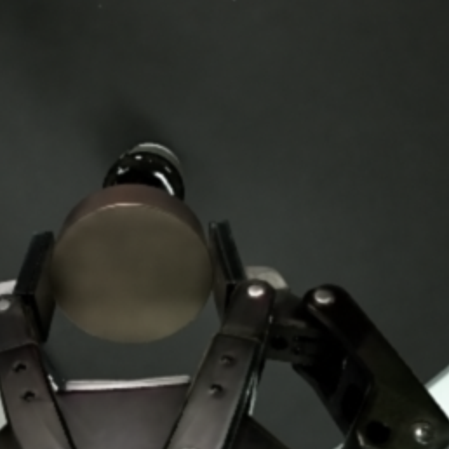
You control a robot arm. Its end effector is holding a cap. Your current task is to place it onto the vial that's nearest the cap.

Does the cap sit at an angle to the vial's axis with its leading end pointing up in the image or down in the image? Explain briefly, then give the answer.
Leading end at (131, 254)
10 mm back along its center line: (131, 268)
If it were straight, that would be at (128, 263)
The difference has a component of 5.3 px down in the image
At about 2.75 px/mm, that's 5.3 / 2.75 = 1.9 mm
Its rear end leans asin(1.9 / 10) = 11° that way, so its leading end points up in the image
=> up

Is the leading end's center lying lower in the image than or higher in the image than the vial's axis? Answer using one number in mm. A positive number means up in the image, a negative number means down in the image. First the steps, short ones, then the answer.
Leading end at (131, 254), vial at (140, 200)
Gap along the axis ≈ 159.1 mm
Pushed straight on, it lands at (153, 181)
Its miss has a component of 19.4 px up in the image
Scale that way ≈ 1.4 px/mm
Offset = 19.4 / 1.4 = 13.9 mm
=> 13.9
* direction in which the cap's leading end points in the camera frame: [0.03, -0.37, 0.93]
